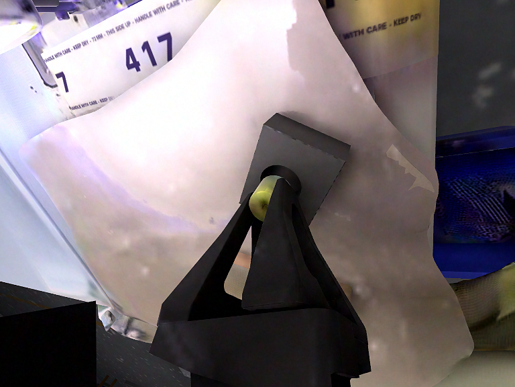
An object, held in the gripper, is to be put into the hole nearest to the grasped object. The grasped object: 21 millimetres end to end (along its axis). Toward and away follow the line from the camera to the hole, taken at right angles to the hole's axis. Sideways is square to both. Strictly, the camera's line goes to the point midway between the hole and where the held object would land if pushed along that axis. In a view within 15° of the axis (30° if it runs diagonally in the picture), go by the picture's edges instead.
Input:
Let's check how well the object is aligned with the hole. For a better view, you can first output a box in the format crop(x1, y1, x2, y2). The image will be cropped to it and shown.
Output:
crop(240, 140, 340, 240)
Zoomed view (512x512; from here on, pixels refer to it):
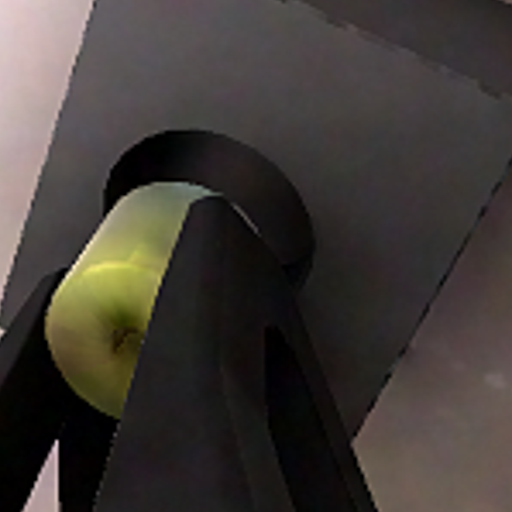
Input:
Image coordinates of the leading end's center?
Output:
(183, 259)
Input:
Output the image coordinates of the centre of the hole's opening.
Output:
(206, 228)
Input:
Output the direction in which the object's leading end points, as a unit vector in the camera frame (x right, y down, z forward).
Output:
[0.31, -0.44, 0.84]
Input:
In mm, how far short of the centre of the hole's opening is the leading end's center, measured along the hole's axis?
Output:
6 mm
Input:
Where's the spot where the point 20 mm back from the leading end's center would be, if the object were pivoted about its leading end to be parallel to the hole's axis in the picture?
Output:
(122, 354)
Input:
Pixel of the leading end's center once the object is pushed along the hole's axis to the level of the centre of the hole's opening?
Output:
(198, 236)
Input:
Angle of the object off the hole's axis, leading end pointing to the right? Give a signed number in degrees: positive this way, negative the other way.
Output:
-1
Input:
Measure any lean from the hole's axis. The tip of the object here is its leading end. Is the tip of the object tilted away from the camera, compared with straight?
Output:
Yes
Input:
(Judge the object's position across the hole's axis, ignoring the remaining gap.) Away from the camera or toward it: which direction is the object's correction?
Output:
Toward the camera.
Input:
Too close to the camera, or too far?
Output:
Too far.
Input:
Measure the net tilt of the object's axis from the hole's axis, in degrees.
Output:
6 degrees
